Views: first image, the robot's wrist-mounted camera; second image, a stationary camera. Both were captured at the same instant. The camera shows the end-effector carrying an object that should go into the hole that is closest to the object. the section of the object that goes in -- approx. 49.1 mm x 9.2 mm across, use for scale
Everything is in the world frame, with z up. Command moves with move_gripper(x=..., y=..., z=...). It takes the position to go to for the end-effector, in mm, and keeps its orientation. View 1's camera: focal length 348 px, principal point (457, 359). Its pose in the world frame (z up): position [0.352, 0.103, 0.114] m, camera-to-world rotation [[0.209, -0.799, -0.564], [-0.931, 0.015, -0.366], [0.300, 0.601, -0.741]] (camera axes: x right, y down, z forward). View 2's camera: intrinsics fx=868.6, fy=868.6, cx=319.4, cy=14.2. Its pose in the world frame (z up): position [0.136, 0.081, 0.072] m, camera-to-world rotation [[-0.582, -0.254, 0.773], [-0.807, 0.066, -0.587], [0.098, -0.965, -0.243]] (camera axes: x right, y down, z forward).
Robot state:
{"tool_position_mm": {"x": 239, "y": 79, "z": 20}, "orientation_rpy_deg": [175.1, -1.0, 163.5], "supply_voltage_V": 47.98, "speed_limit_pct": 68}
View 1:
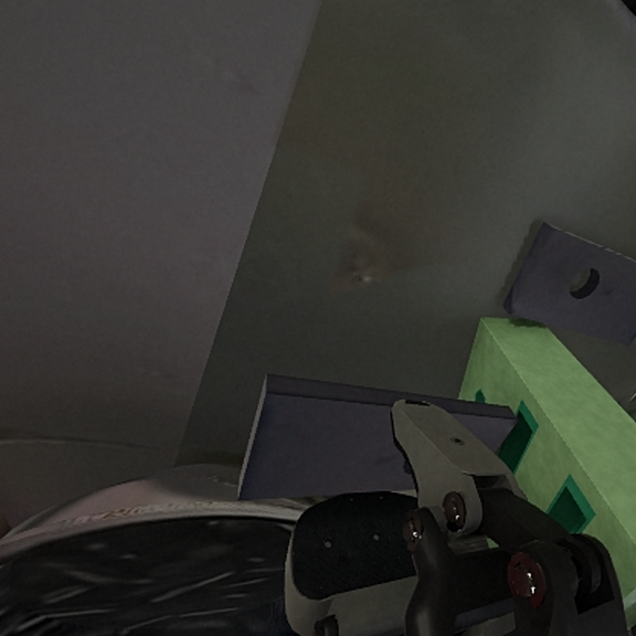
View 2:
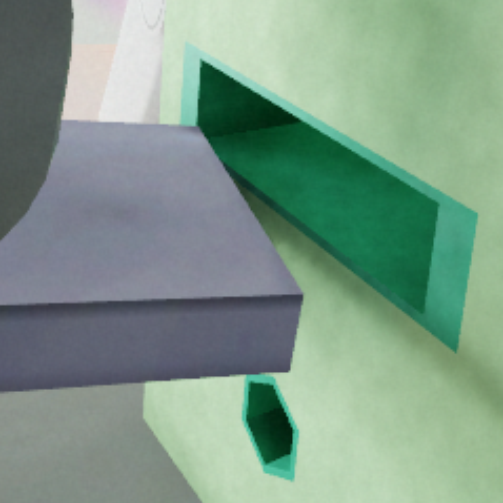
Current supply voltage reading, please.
47.98 V
